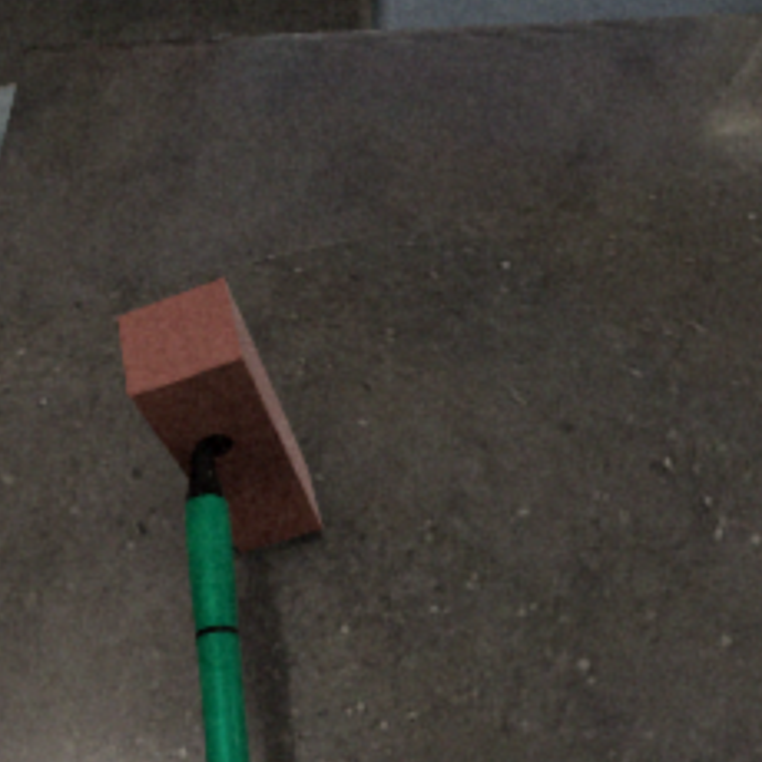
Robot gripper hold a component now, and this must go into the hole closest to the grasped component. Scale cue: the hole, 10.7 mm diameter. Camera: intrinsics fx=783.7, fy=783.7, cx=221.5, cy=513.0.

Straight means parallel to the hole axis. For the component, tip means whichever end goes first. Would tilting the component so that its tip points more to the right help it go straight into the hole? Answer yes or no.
no
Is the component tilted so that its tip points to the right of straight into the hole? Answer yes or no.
yes
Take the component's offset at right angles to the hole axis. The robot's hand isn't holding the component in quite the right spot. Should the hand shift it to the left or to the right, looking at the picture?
It should shift it to the right.
